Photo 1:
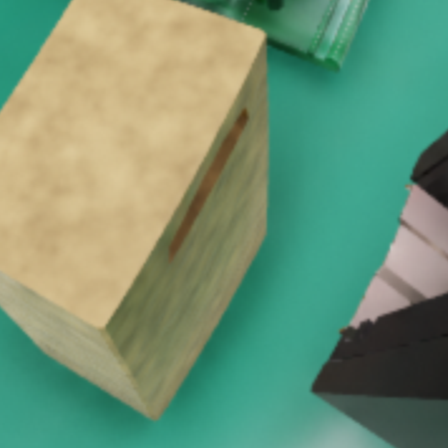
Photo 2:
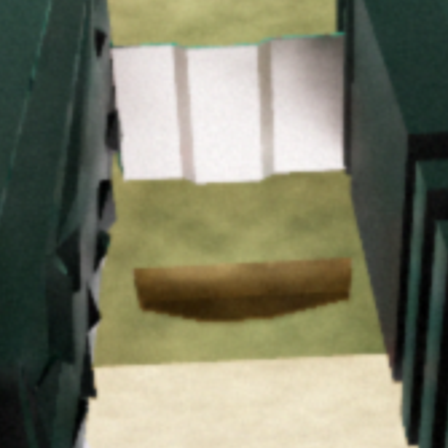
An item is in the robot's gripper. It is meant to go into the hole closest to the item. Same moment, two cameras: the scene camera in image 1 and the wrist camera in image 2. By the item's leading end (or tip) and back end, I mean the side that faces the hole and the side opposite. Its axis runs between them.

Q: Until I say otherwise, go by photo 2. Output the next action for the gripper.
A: Tilt the item's back end 25 degrees nearer to the camera, pivoting on its leading end. Move the item 1.7 mm further from the camera. Then guide it straight in.
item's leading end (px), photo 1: (381,253)
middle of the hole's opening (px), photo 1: (210,179)
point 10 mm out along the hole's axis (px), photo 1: (290,216)
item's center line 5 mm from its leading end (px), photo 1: (415,279)
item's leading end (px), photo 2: (238,170)
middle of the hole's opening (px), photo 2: (243,291)
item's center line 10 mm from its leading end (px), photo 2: (232,40)
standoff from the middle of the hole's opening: 20.9 mm
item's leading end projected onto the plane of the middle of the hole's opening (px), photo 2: (245,308)
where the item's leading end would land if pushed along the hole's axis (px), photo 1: (209,173)
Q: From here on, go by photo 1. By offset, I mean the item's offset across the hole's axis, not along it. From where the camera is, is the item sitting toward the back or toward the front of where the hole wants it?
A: front
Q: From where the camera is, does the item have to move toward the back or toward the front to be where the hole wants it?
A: back
